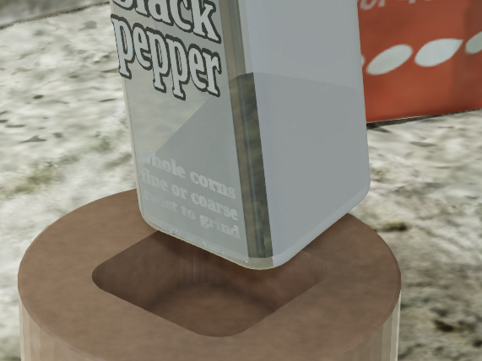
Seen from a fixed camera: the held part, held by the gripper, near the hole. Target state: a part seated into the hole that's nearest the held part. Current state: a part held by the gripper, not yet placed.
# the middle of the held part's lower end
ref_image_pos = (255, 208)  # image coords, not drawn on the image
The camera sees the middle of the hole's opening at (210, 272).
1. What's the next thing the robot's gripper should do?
Swing the part's top 6° right and 6° away from the camera, pivoting on its lower end. Shift the part 12.8 mm left and 6.0 mm towards the camera. Then push it straight in.
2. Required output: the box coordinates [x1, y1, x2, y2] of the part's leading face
[134, 140, 377, 281]
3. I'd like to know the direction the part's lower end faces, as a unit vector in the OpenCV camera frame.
[0.07, 0.78, 0.62]
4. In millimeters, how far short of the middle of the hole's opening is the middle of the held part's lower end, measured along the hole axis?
17.9 mm
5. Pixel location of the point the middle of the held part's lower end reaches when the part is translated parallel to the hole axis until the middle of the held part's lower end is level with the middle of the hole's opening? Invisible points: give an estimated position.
(255, 262)
